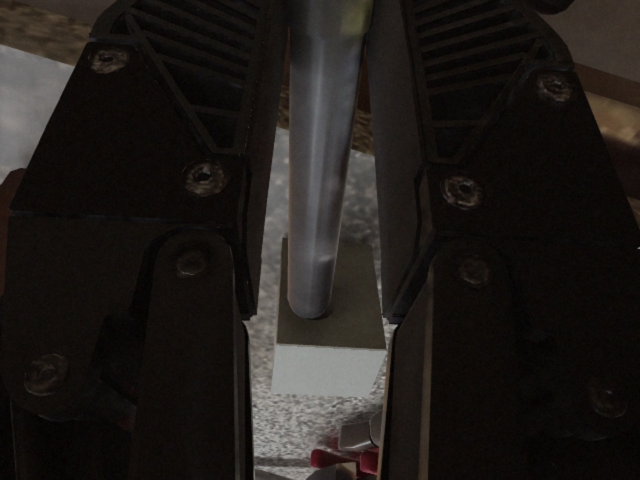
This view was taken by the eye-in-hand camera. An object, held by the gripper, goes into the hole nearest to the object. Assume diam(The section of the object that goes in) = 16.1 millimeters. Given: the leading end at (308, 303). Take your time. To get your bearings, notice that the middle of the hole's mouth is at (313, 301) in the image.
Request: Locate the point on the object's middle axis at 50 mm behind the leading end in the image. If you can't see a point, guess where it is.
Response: (316, 198)

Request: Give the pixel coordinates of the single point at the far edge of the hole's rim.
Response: (316, 284)

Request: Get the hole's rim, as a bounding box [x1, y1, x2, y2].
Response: [291, 284, 336, 320]

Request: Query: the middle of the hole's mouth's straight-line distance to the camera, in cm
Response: 17.8 cm

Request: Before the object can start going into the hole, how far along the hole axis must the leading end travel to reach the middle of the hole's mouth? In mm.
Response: 6.5 mm

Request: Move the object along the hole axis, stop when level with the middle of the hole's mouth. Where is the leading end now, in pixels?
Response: (306, 313)

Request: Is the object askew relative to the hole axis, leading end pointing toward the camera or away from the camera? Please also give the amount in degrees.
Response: away, 1 deg

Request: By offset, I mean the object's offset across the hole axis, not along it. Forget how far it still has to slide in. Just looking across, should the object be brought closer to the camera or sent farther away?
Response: farther away
